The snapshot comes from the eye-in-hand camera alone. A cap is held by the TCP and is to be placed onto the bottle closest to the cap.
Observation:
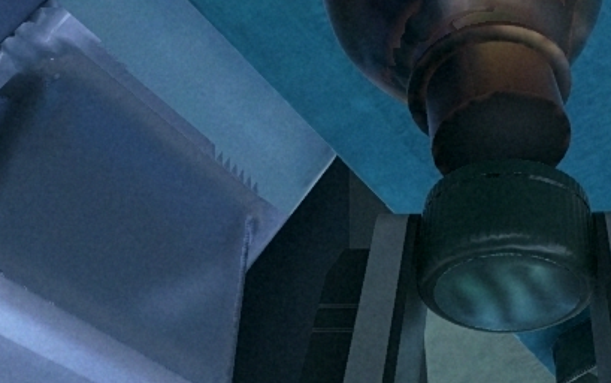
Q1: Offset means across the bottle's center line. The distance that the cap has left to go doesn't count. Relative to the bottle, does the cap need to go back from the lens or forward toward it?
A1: Forward toward the lens, 5 mm.

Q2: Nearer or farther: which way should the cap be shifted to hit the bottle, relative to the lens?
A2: Nearer

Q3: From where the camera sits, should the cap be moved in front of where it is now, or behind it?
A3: in front

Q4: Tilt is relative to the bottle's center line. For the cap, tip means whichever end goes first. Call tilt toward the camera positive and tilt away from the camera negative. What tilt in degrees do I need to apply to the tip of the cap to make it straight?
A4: -4°

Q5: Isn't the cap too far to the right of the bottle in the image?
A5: No

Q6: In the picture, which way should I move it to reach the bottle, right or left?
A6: right

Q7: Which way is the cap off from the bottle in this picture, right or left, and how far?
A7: Left, 2 mm

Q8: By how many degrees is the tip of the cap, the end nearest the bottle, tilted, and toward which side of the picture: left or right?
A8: 10° to the right

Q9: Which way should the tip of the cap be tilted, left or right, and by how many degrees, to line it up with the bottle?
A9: Left, 10 degrees
